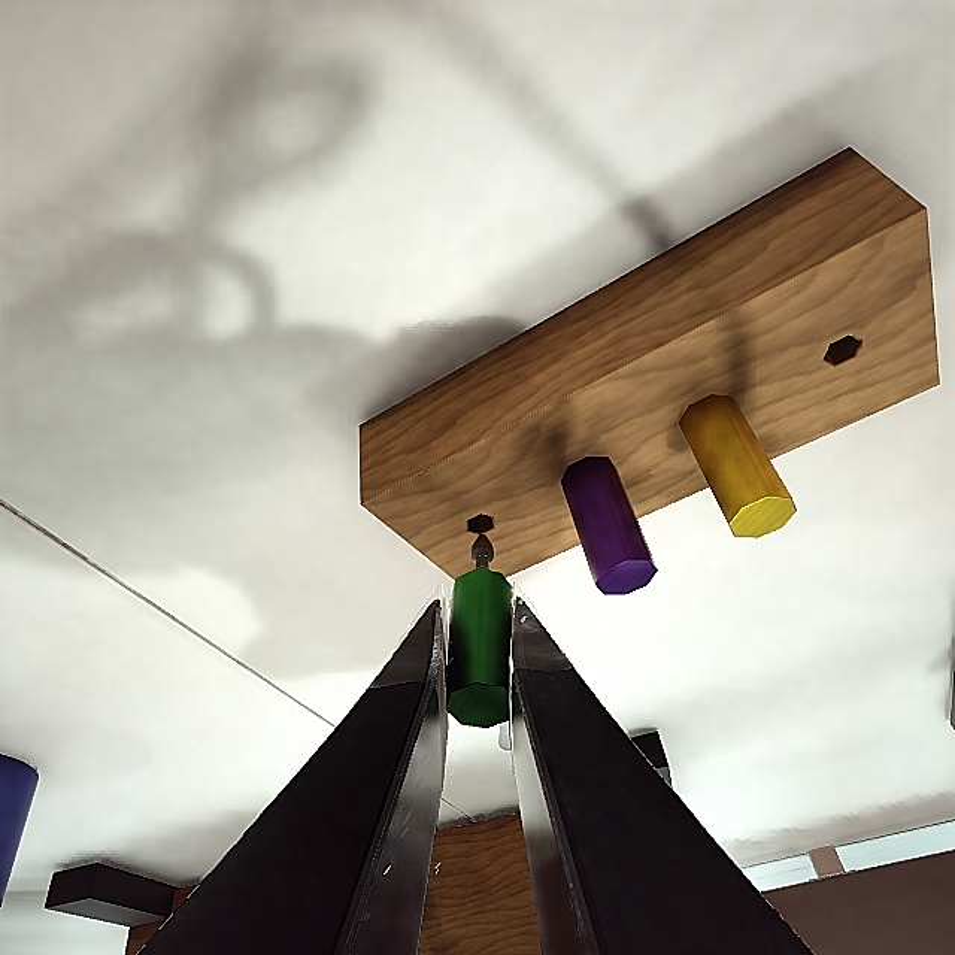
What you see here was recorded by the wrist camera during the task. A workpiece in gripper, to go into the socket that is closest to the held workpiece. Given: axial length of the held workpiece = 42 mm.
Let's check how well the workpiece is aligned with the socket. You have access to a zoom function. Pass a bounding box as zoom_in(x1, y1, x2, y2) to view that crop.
zoom_in(420, 470, 650, 700)
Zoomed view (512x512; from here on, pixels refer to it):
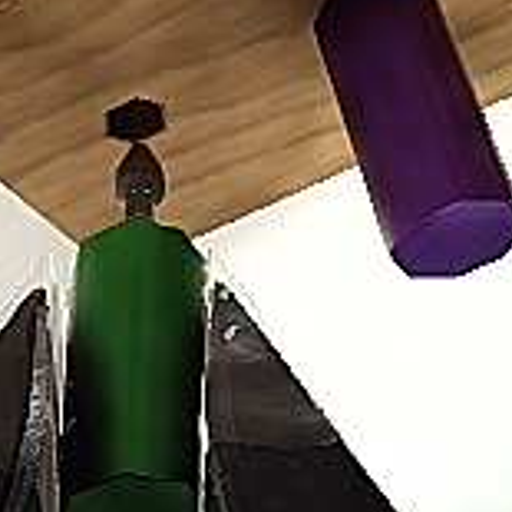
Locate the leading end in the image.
(139, 148)
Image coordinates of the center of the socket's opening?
(136, 123)
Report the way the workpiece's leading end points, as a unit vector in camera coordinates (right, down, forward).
[0.01, -0.56, 0.83]
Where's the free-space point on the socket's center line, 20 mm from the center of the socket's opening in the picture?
(166, 297)
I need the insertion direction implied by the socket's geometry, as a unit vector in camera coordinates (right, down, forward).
[-0.13, -0.73, 0.67]
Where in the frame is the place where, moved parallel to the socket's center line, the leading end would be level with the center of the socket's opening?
(131, 98)
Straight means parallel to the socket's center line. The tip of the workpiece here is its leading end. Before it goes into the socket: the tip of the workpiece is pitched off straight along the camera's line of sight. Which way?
Away from the lens
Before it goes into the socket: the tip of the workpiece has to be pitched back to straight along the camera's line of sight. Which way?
Toward the lens
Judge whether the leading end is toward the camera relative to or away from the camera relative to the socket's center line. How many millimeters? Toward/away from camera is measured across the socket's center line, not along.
toward, 4 mm
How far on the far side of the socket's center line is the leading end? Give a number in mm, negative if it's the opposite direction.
-4
